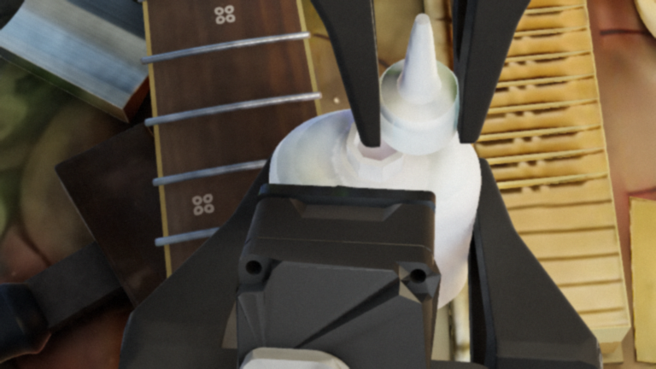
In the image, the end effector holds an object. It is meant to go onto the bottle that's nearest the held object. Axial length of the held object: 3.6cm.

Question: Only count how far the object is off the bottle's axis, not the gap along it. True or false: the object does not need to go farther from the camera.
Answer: True

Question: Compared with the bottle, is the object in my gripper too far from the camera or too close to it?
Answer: It's too far from the camera.

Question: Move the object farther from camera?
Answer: No

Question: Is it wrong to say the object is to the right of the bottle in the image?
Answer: No

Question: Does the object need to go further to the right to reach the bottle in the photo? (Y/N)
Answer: N

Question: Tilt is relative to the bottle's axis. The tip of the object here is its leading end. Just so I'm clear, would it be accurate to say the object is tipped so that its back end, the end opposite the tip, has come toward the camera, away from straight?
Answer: No
